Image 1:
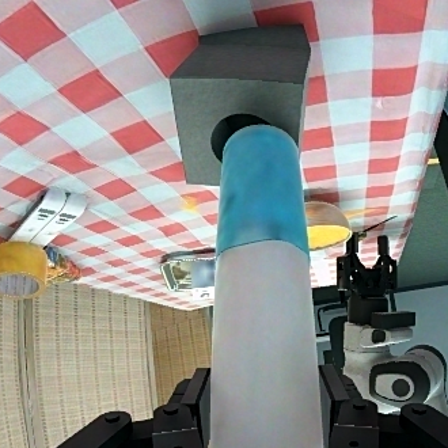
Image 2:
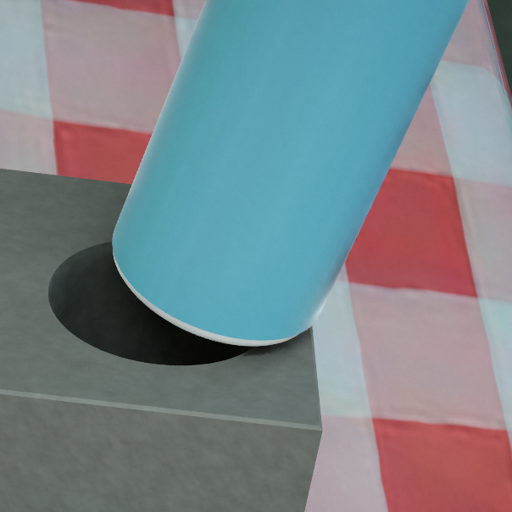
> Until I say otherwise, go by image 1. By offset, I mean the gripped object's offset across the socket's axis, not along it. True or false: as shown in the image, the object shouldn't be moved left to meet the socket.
False
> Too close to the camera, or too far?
Too close.
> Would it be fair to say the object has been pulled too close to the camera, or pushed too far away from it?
pulled
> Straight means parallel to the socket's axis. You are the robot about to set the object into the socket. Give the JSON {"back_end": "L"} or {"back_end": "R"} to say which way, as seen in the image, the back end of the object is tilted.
{"back_end": "R"}
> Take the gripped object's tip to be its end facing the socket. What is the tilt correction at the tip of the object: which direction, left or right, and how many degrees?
Right, 11°
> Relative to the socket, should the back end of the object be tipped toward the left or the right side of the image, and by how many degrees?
Toward the left side, 11 degrees
